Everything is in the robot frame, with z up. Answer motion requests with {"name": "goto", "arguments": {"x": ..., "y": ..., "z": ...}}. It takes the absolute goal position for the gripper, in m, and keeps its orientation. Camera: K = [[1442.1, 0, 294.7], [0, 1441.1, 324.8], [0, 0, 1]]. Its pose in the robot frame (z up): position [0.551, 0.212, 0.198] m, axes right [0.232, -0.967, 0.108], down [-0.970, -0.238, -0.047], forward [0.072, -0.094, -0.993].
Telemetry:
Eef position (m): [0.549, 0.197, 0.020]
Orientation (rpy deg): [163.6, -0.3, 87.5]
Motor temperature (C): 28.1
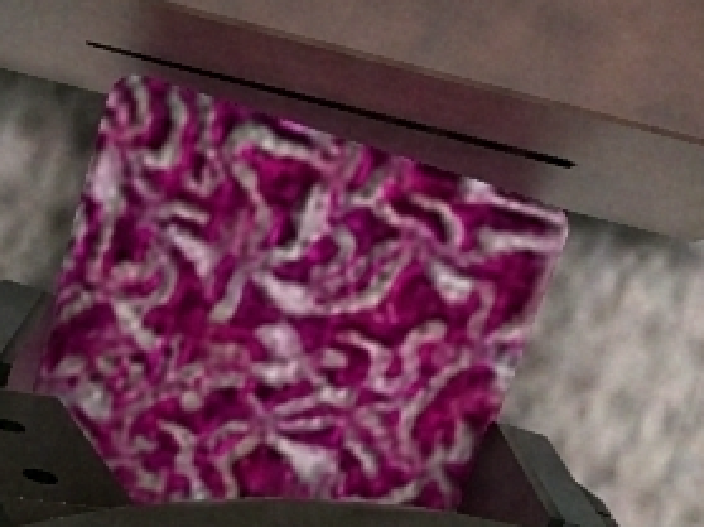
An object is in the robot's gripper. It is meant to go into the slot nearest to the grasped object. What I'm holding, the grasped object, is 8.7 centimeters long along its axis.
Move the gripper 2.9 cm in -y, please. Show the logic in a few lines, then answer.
Now at [0.549, 0.197, 0.020]
Move by [0.000, -0.029, 0.000]
x: 0.549 + 0.000 = 0.549
y: 0.197 - 0.029 = 0.168
z: 0.020 + 0.000 = 0.020
Answer: {"name": "goto", "arguments": {"x": 0.549, "y": 0.168, "z": 0.020}}
